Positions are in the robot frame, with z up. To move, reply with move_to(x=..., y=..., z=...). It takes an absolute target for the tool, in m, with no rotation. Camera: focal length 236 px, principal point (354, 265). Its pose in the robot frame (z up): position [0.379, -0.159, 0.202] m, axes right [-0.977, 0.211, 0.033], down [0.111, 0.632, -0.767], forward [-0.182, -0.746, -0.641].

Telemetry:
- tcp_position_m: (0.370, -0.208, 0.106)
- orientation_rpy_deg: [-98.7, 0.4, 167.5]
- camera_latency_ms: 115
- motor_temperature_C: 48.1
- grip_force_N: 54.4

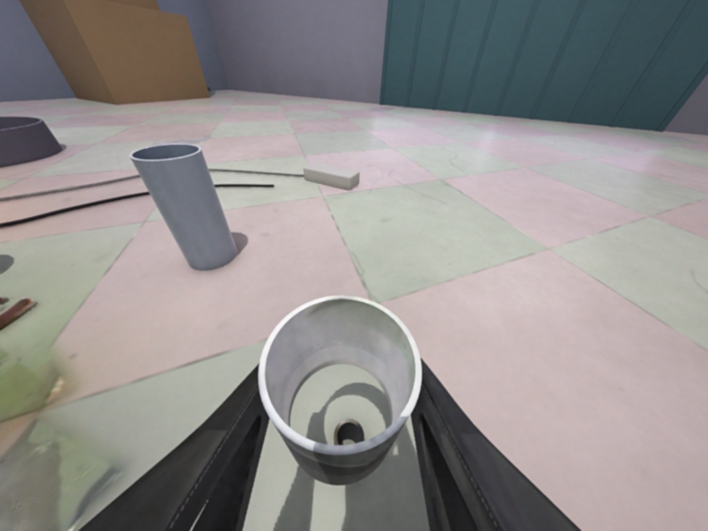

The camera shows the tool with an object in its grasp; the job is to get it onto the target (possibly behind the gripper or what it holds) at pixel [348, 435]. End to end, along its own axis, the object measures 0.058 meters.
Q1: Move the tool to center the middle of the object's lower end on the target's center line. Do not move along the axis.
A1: move_to(x=0.366, y=-0.206, z=0.106)
